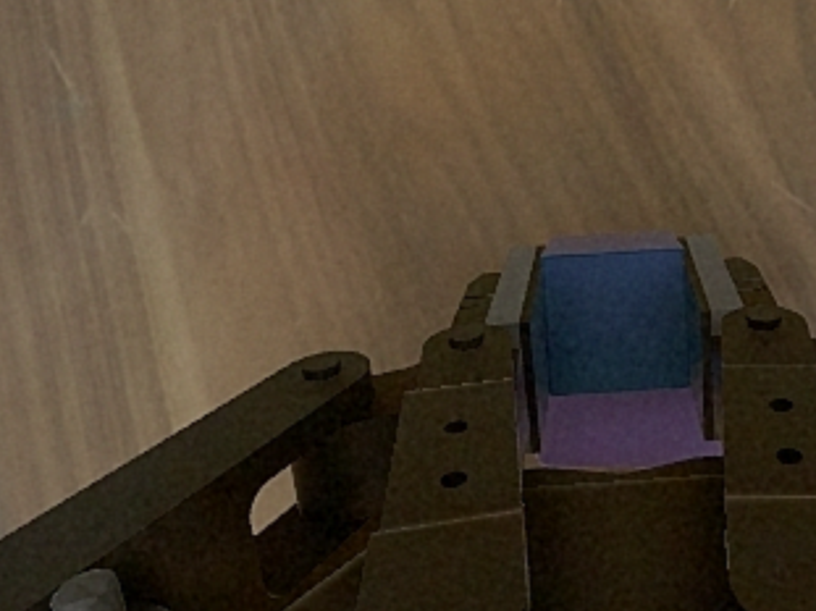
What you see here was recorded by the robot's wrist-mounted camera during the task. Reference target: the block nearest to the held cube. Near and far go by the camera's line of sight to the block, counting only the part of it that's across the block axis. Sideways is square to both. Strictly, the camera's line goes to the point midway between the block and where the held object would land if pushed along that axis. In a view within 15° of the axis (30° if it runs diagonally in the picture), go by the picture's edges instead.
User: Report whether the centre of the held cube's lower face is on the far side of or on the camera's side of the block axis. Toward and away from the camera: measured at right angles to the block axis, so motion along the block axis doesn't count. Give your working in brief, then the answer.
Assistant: Leading end at (614, 293), block at (628, 364)
Gap along the axis ≈ 9.8 mm
Pushed straight on, it lands at (626, 300)
Its miss has a component of 27.4 px away from the camera
Scale that way ≈ 4.57 px/mm
Offset = 27.4 / 4.57 = 6.0 mm
=> Far side

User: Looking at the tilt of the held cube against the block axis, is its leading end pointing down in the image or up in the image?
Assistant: Up

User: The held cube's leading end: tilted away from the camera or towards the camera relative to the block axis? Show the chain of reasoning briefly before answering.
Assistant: Leading end at (614, 293)
20 mm back along its center line: (615, 316)
If it were straight, that would be at (585, 277)
The difference has a component of 39.9 px towards the camera
At about 5.29 px/mm, that's 39.9 / 5.29 = 7.5 mm
Its rear end leans asin(7.5 / 20) = 22° that way, so its leading end points away from the camera
=> Away

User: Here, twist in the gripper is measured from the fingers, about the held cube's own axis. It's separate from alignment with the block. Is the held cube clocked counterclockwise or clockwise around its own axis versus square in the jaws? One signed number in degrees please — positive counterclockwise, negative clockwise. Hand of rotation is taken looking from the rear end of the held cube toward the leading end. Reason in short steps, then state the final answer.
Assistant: Across its leading end, its midline runs from (552, 297) to (675, 290)
Square in the fingers, that would run from (552, 297) to (675, 290)
So it's rolled about 0°
=> 0

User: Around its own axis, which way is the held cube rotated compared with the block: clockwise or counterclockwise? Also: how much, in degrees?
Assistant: Counterclockwise, 1°

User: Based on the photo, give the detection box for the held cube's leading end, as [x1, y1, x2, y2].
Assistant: [549, 229, 678, 357]
